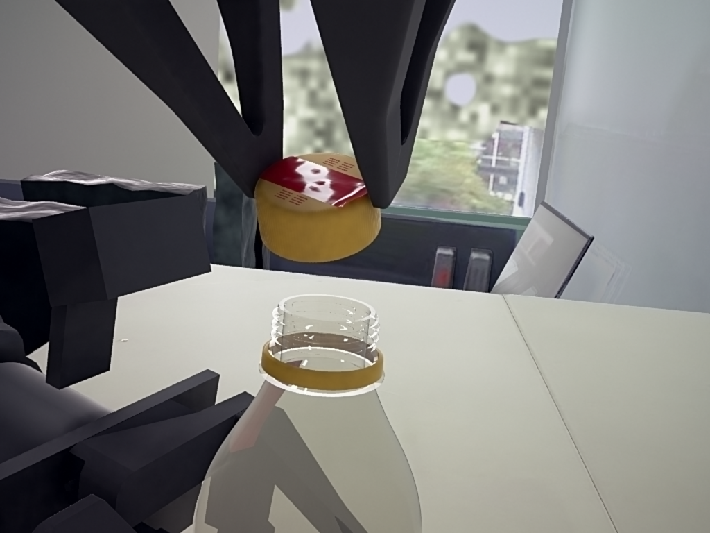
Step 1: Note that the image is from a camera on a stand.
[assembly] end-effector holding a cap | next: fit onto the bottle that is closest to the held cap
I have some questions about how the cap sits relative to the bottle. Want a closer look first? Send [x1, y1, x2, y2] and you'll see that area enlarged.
[200, 160, 420, 380]
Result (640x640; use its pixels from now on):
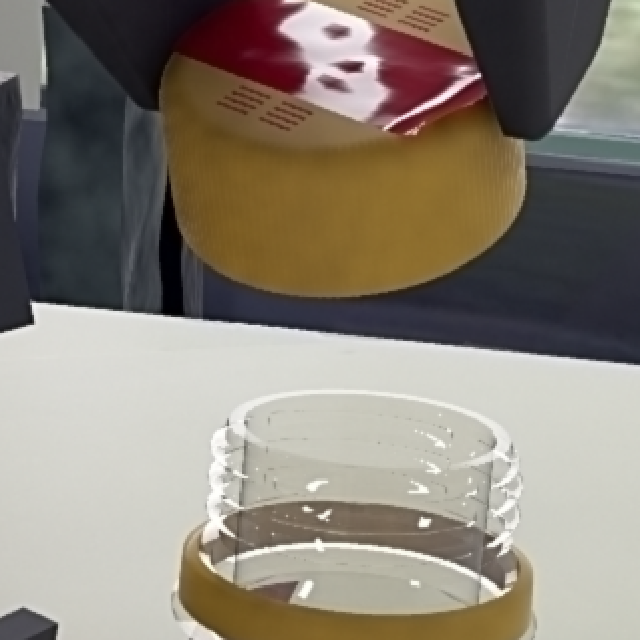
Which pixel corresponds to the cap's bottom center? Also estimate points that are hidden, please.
(350, 190)
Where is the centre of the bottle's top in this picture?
(370, 427)
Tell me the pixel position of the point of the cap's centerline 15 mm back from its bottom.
(333, 35)
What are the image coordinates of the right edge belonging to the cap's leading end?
(526, 182)
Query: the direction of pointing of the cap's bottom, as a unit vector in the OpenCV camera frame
[0.06, 0.79, 0.61]
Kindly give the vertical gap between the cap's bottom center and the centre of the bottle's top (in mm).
20 mm
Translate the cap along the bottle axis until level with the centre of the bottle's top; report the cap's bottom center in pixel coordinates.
(334, 421)
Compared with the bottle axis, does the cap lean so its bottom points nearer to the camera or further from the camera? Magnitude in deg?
further, 25°
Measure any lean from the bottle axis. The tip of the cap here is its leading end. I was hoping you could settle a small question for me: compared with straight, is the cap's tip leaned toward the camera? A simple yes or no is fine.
No
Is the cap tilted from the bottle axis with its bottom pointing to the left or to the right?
right
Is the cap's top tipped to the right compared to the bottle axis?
no
